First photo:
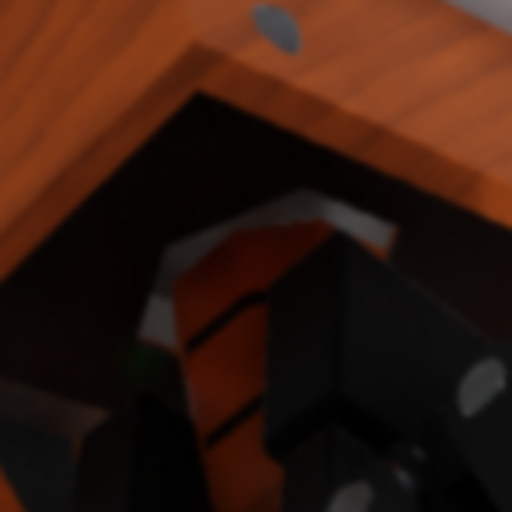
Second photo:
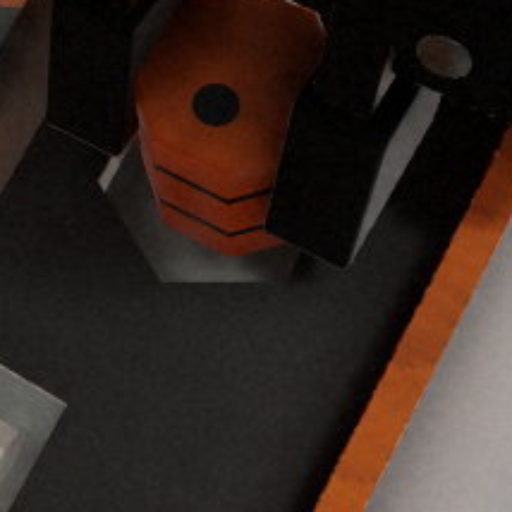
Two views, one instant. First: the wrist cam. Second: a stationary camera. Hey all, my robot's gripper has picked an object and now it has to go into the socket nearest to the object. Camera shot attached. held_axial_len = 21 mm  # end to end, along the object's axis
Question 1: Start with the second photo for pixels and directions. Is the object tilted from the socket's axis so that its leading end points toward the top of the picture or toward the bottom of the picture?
Down
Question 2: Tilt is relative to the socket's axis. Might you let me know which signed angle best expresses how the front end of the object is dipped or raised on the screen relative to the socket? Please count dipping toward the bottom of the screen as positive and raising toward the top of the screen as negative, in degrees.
+7°
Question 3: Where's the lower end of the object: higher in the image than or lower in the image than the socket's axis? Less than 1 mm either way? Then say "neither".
neither
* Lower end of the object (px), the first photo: (276, 288)
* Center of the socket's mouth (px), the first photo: (268, 286)
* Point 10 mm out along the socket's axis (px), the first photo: (311, 395)
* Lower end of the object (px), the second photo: (238, 169)
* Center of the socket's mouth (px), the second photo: (217, 178)
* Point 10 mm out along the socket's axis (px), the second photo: (215, 150)
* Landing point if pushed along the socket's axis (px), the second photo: (237, 174)
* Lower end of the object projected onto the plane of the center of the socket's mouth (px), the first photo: (269, 270)
